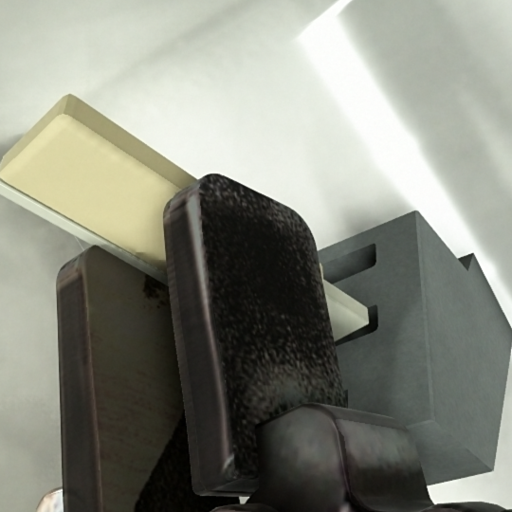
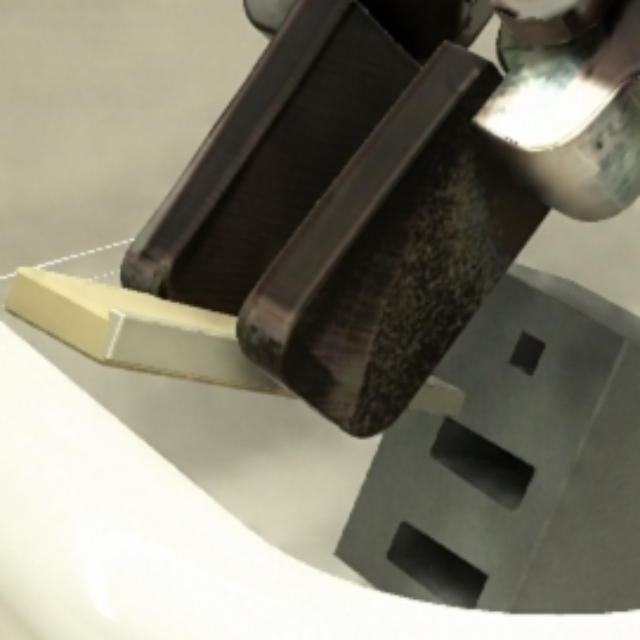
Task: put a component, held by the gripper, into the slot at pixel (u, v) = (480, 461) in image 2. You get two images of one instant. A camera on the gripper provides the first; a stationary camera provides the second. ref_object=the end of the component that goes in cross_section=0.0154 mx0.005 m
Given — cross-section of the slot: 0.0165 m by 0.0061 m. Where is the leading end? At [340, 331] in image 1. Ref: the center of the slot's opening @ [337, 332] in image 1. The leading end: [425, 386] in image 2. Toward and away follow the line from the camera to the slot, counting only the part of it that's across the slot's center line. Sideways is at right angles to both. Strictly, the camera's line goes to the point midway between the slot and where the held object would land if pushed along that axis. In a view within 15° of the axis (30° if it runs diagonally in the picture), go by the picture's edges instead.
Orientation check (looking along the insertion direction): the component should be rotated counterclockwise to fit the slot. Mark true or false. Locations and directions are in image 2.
False
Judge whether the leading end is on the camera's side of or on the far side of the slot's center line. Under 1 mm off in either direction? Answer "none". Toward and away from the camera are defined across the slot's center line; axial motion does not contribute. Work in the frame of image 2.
far side
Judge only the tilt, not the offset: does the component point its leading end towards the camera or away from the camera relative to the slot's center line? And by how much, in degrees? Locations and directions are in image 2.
away, 8°
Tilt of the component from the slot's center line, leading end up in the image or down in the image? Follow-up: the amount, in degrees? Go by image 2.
up, 1°
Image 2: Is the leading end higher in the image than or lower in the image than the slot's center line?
higher
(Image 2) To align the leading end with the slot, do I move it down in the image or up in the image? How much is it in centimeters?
down, 0.75 cm
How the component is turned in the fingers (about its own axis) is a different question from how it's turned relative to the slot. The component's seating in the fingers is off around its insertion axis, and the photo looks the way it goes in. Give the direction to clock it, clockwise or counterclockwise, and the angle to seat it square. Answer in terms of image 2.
clockwise, 3°
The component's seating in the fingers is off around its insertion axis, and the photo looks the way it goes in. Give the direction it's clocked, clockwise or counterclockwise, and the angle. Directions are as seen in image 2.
counterclockwise, 3°
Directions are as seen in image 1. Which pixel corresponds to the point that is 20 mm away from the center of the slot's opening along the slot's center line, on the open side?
[269, 273]
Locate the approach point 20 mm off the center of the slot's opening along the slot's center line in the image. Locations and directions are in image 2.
[359, 440]
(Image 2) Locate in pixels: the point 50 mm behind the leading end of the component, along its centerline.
[106, 322]
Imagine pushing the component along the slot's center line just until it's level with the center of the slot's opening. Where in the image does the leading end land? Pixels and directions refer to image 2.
[470, 396]
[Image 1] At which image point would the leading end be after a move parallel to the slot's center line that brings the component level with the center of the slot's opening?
[365, 353]
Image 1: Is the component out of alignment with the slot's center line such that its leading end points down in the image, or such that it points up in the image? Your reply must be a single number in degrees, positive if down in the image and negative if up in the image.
-7
